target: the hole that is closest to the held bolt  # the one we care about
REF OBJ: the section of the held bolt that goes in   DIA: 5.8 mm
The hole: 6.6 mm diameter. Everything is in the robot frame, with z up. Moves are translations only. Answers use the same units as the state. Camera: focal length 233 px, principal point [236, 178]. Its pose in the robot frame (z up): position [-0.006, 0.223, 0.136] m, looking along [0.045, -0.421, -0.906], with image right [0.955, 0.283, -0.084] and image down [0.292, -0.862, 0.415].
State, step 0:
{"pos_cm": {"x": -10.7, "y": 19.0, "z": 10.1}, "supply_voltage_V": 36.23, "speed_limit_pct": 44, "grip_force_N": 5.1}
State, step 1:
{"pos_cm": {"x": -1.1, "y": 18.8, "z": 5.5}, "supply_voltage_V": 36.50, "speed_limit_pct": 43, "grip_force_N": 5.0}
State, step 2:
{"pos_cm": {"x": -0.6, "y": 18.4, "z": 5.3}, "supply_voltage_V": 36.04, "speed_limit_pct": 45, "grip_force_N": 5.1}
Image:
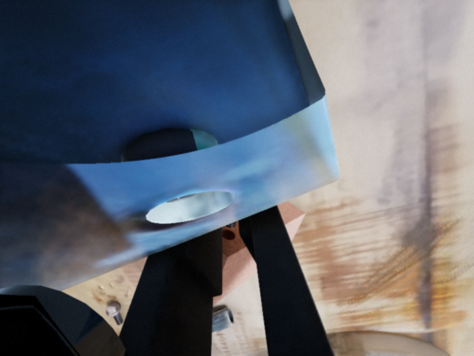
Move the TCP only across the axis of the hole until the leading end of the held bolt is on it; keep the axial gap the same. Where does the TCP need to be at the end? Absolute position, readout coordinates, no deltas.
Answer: {"x": -0.6, "y": 18.4, "z": 5.7}
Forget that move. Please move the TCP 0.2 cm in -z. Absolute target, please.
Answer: {"x": -0.6, "y": 18.4, "z": 5.1}
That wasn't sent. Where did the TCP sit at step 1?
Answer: {"x": -1.1, "y": 18.8, "z": 5.5}
